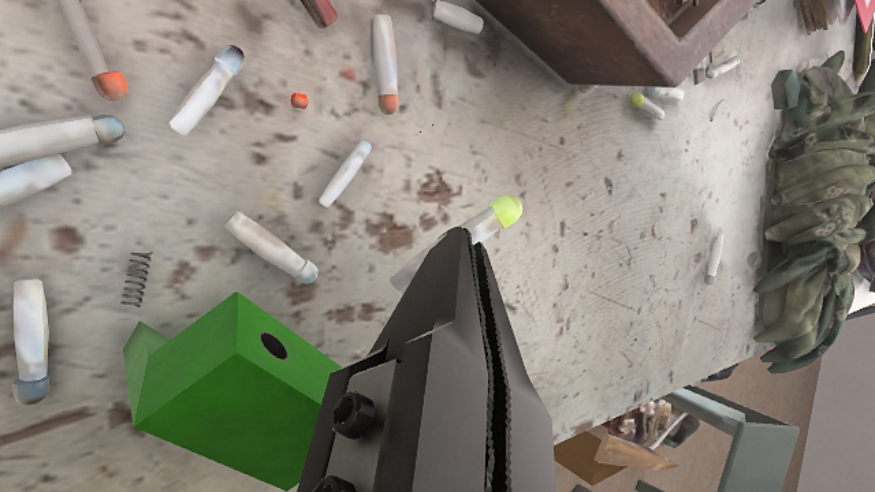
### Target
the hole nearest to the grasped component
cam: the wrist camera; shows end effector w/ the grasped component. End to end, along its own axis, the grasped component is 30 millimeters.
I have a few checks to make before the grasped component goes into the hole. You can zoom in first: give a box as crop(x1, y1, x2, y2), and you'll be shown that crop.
crop(170, 102, 560, 492)
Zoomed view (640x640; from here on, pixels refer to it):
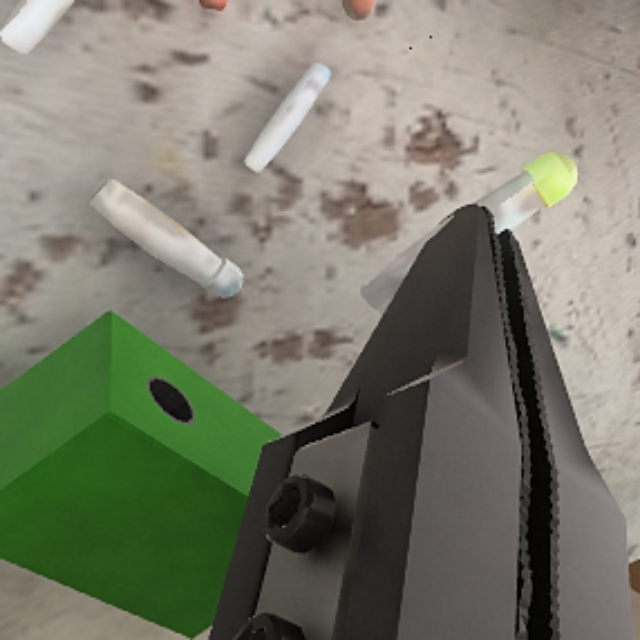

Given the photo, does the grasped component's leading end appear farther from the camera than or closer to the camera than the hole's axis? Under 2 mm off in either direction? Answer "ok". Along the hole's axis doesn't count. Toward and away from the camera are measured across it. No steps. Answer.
Farther

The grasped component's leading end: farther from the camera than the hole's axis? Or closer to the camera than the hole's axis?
Farther

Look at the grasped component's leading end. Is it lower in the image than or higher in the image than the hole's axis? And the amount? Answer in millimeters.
4.4 mm lower

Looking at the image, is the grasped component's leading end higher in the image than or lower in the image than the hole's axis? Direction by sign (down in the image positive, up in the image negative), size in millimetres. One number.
4.4
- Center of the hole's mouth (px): (171, 400)
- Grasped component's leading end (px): (369, 302)
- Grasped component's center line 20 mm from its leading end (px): (503, 209)
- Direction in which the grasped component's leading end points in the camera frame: [-0.82, 0.57, 0.10]
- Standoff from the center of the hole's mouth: 26.6 mm
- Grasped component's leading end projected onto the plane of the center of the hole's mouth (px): (200, 423)
